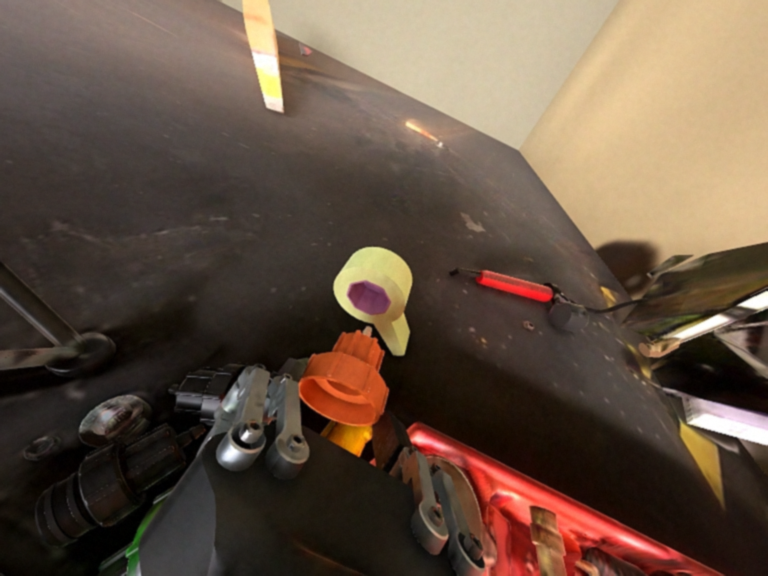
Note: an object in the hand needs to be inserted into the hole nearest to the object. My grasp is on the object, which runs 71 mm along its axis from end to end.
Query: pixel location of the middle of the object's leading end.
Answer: (369,328)

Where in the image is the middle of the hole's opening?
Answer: (368,298)

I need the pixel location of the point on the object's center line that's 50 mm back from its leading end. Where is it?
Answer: (348,376)

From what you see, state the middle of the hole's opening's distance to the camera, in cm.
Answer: 22.6 cm

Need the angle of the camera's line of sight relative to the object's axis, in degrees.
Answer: 50 deg

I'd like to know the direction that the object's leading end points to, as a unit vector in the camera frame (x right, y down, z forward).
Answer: [0.26, -0.57, 0.78]

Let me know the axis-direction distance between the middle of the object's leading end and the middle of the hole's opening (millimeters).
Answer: 29.3 mm

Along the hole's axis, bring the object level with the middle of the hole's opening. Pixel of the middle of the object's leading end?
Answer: (378,306)

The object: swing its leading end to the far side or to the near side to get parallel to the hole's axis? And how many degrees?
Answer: near side, 4 deg
